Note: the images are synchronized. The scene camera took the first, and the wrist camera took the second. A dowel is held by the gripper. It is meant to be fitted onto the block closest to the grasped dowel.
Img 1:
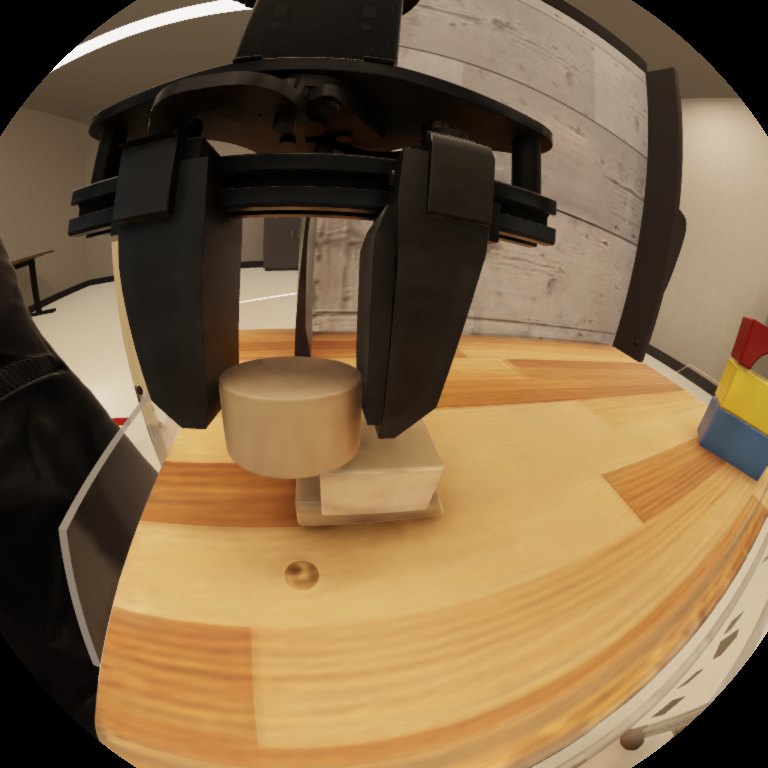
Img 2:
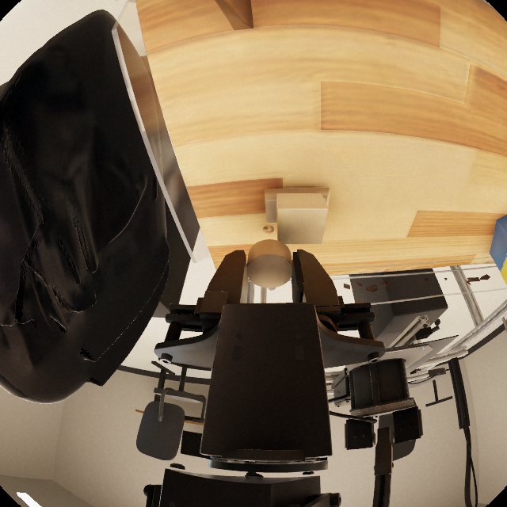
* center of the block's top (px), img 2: [301, 228]
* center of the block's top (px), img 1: [375, 431]
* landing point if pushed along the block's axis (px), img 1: [296, 474]
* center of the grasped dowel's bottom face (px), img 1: [293, 441]
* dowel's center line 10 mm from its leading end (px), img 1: [291, 395]
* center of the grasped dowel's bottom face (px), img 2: [269, 256]
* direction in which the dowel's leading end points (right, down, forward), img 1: [-0.07, 0.95, 0.30]
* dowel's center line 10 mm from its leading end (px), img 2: [269, 267]
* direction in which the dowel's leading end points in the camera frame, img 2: [0.05, -0.62, 0.78]
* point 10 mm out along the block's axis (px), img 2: [303, 239]
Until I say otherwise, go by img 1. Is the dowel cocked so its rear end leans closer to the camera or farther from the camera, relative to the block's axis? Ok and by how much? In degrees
10° farther
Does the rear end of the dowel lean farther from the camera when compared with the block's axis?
yes
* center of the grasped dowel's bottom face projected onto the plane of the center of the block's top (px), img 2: [269, 245]
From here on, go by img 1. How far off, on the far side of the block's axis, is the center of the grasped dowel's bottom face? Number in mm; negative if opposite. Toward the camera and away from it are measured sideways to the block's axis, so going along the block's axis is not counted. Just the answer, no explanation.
-16.3
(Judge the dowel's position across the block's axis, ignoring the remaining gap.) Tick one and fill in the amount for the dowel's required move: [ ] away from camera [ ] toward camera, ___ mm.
Away from camera, 16.3 mm
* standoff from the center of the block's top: 9.3 mm
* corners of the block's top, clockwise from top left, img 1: [320, 402], [416, 401], [445, 467], [318, 472]
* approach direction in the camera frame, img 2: [0.05, -0.75, 0.66]
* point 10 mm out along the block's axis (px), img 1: [378, 399]
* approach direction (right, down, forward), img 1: [-0.09, 0.88, 0.47]
